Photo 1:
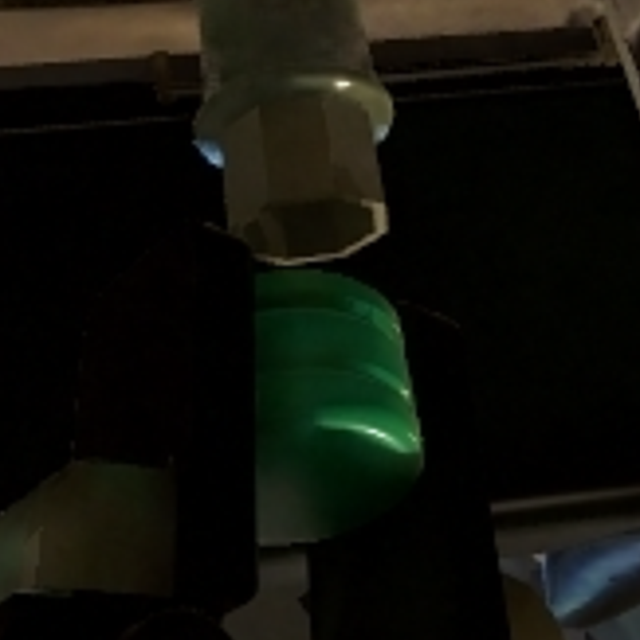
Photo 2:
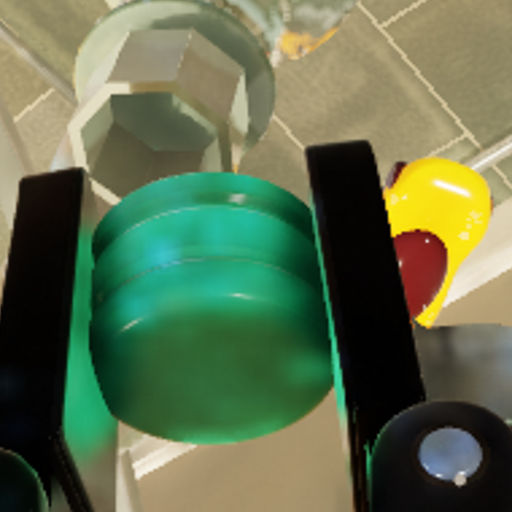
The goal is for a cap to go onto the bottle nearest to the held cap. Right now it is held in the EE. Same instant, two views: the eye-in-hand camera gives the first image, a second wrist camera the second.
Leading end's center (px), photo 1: (283, 340)
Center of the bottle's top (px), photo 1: (308, 230)
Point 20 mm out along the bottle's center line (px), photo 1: (331, 393)
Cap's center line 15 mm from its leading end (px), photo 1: (297, 470)
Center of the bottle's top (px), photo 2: (151, 152)
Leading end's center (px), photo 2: (208, 256)
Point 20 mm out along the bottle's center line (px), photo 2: (114, 256)
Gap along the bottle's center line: 16.2 mm
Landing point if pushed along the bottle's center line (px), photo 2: (229, 172)
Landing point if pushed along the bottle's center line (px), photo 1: (267, 206)
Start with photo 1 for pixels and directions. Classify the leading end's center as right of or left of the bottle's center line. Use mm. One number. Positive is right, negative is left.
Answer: -4.6
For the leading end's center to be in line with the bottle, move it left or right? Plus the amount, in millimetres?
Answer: Right, 4.6 mm
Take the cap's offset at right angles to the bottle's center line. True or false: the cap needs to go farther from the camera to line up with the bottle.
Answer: True
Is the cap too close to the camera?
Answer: Yes.
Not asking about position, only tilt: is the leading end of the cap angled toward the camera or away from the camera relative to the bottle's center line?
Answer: Away
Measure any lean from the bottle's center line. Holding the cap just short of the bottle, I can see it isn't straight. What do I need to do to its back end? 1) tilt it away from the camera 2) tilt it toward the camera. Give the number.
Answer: 1
